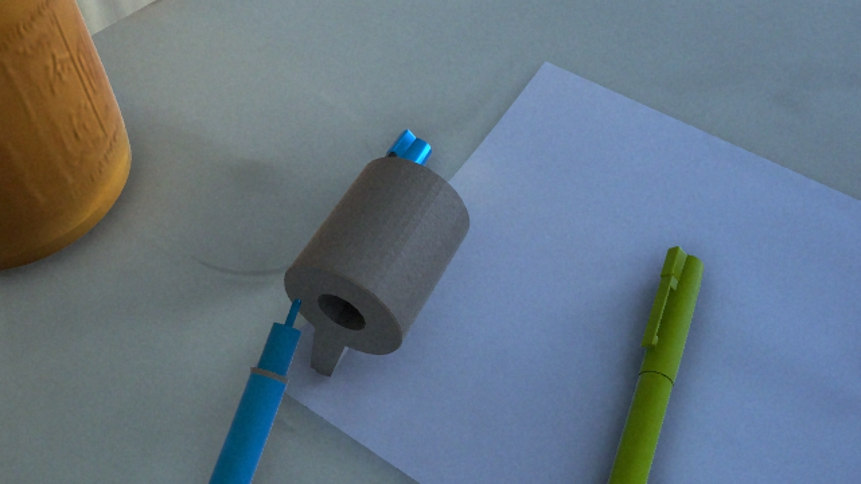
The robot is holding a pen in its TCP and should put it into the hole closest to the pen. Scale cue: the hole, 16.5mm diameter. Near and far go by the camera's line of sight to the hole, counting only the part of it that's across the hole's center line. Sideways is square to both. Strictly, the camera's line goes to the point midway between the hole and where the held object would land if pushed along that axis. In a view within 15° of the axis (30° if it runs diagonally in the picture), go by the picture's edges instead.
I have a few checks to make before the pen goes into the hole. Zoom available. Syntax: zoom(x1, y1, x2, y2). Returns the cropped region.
zoom(140, 210, 390, 460)
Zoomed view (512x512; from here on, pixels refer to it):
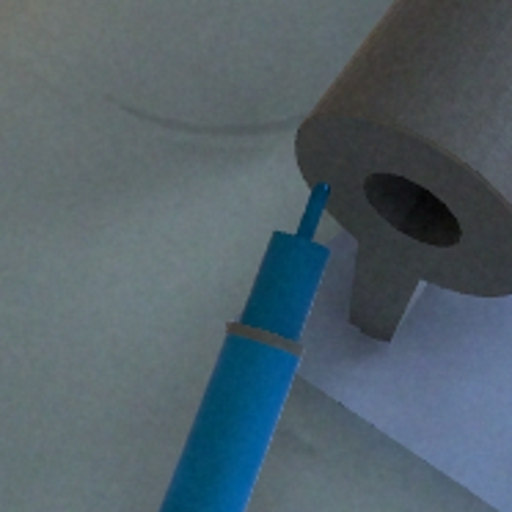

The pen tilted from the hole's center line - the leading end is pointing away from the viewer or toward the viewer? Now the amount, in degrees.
15 degrees toward

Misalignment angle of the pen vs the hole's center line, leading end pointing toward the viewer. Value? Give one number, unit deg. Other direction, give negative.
+15

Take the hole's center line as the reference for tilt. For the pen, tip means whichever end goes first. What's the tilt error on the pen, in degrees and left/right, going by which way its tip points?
15° left

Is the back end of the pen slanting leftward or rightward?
It slants rightward.

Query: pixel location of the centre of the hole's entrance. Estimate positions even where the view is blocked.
(412, 210)

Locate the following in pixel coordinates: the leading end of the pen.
(324, 182)

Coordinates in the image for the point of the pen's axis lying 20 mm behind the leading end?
(275, 312)

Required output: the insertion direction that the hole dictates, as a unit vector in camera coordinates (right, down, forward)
[0.44, -0.70, 0.55]

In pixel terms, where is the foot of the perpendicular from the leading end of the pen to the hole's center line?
(402, 225)

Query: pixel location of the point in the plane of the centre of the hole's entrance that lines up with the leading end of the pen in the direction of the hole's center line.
(335, 167)

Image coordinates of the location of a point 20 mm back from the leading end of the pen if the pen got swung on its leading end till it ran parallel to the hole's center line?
(247, 289)
